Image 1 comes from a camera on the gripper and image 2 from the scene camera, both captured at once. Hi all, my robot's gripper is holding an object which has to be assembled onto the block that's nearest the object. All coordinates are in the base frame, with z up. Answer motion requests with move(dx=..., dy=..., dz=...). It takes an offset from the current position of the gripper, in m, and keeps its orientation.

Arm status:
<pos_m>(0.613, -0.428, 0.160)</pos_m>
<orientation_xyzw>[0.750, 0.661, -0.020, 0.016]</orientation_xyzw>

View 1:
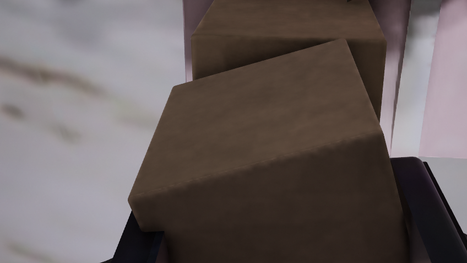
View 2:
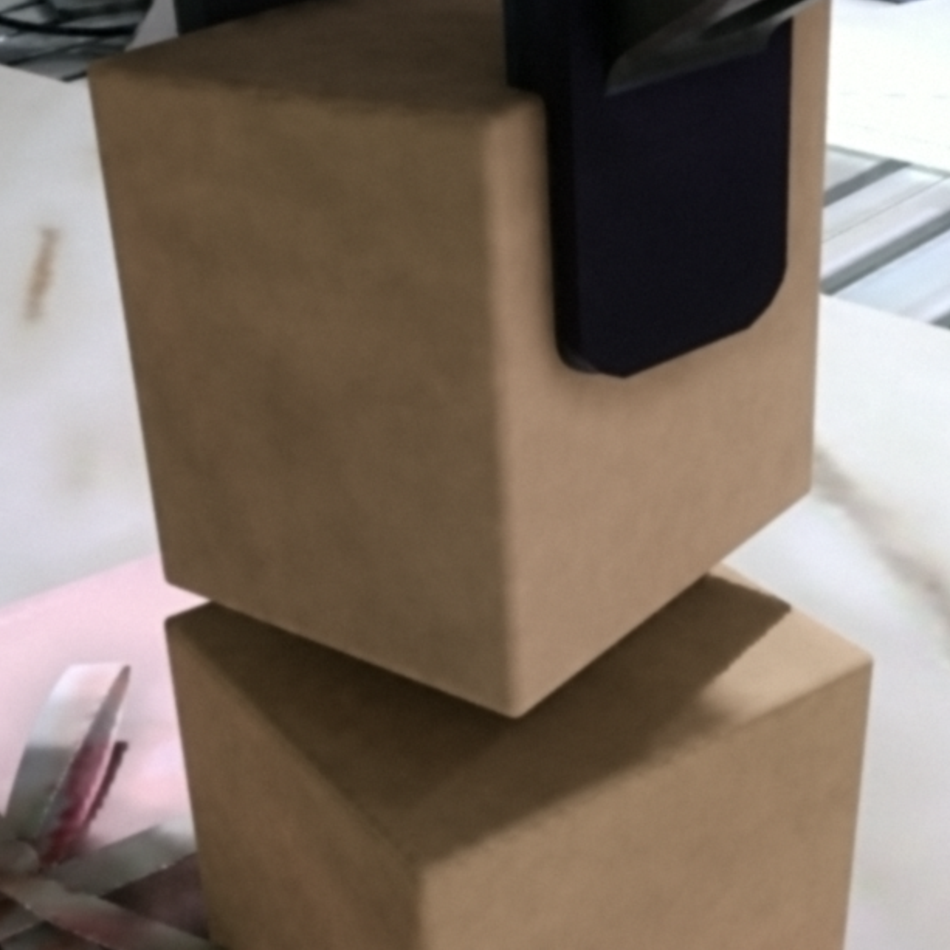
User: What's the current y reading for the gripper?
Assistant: -0.428 m

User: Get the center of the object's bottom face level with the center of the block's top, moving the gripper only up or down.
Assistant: move(dx=0.000, dy=0.000, dz=-0.011)

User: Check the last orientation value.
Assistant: [0.750, 0.661, -0.020, 0.016]
